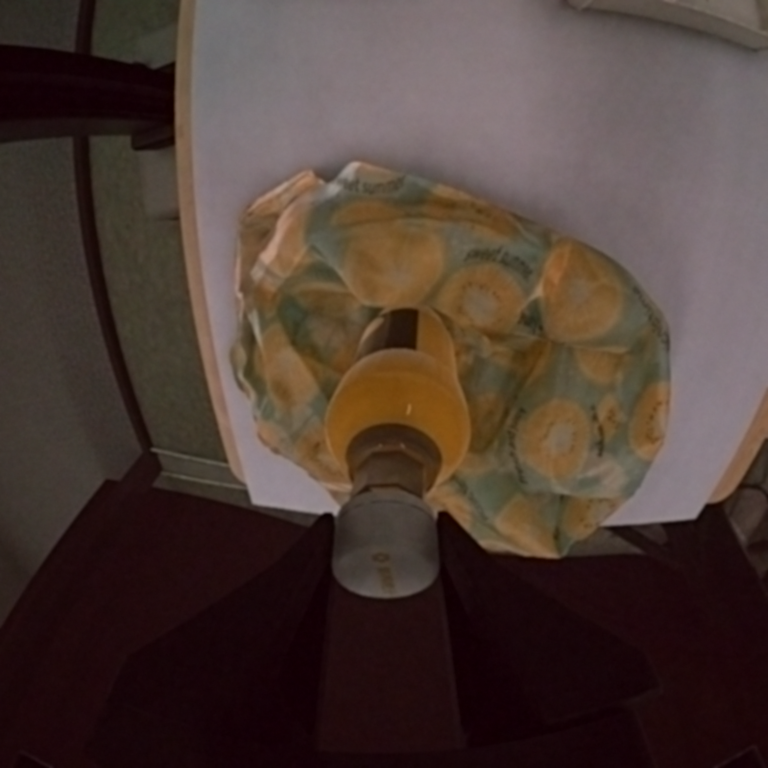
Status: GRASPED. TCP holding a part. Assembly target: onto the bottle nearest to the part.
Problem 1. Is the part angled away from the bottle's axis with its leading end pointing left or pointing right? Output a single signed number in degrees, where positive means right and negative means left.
-5
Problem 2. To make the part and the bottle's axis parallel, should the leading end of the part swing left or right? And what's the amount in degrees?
right, 5 degrees
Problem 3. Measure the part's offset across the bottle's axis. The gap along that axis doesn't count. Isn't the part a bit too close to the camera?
Yes
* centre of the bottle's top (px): [387, 509]
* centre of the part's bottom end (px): [386, 523]
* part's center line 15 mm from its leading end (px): [385, 563]
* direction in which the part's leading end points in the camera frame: [0.01, -0.52, 0.86]
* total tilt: 5 degrees
